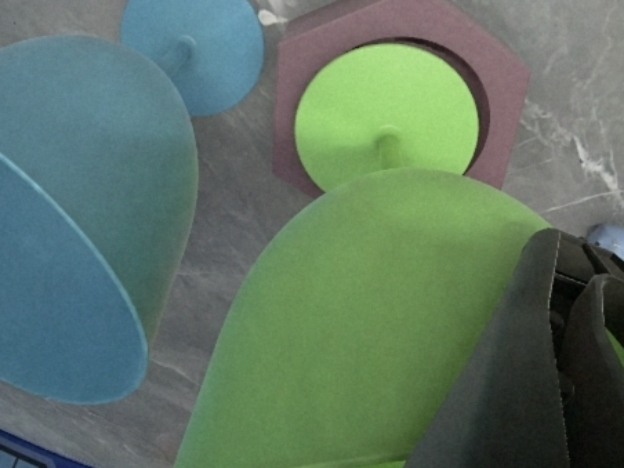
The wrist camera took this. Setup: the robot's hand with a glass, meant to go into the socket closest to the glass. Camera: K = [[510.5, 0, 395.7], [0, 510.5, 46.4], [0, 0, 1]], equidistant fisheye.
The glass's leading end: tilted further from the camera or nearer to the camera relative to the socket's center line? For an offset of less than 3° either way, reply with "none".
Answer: further
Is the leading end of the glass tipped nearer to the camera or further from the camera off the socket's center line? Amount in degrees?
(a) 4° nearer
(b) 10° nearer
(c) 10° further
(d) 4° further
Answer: d
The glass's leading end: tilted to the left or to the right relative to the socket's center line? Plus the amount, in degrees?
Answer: left, 1°
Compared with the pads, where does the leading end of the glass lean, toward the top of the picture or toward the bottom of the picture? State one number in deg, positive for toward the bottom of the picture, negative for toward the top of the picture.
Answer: 0
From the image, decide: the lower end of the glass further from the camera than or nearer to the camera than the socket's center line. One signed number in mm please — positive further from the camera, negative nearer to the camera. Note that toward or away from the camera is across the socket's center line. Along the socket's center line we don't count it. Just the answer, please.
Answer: -0.6
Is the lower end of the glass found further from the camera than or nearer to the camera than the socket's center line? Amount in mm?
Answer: nearer, 0.6 mm
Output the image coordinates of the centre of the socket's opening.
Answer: (398, 126)
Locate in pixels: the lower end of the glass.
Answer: (387, 133)
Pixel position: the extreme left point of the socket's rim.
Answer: (305, 136)
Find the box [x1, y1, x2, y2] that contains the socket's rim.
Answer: [304, 37, 490, 202]
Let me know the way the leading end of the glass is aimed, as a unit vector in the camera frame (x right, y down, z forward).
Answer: [-0.07, -0.24, 0.97]
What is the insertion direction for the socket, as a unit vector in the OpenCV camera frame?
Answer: [-0.06, -0.31, 0.95]
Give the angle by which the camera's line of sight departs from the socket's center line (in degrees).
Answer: 27°
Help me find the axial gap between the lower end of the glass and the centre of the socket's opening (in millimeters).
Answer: 5.9 mm
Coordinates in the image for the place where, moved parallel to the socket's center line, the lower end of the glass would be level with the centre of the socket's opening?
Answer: (386, 126)
